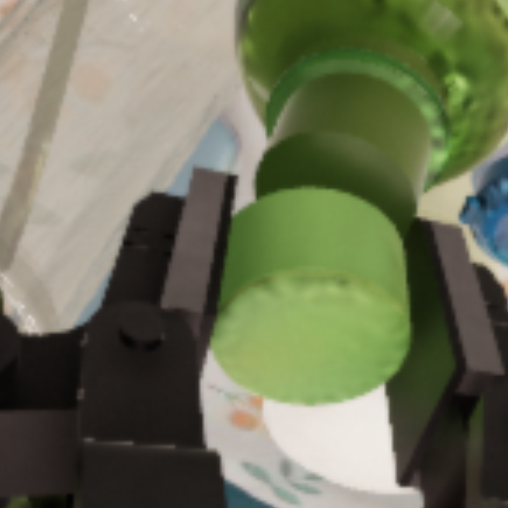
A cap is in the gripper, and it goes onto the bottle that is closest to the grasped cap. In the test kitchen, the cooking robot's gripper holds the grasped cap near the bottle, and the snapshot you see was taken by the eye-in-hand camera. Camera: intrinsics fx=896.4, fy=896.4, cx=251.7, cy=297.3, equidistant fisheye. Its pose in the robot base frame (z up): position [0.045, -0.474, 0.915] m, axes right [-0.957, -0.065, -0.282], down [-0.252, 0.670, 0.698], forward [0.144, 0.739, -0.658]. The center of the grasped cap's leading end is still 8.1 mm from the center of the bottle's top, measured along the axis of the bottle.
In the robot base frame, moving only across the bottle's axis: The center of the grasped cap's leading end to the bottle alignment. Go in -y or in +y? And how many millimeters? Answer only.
-y, 6.1 mm

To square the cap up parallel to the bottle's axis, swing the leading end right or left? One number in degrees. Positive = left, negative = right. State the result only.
-13

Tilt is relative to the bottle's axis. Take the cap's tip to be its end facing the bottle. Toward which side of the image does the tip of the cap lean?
Left

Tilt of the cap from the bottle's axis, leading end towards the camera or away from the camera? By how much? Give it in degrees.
away, 4°

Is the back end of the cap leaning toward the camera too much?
Yes

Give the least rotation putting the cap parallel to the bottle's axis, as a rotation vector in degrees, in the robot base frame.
[-2, 14, 0]

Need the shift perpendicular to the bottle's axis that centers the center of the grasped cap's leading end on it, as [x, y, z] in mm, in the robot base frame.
[-1.2, -6.1, 0.0]

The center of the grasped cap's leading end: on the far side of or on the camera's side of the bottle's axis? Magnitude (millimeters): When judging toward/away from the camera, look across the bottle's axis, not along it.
far side, 6.2 mm

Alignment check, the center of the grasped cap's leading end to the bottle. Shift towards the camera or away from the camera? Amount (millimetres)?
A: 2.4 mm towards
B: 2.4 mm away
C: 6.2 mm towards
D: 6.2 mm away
C
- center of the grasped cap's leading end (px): (309, 260)
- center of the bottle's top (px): (333, 200)
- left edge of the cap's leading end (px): (216, 243)
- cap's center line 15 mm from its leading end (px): (309, 333)
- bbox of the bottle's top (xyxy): [253, 131, 416, 262]
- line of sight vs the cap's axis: 44°
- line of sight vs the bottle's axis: 41°
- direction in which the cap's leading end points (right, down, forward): [0.04, -0.72, 0.69]
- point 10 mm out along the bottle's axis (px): (318, 242)
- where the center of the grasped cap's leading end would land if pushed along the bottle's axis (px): (321, 226)
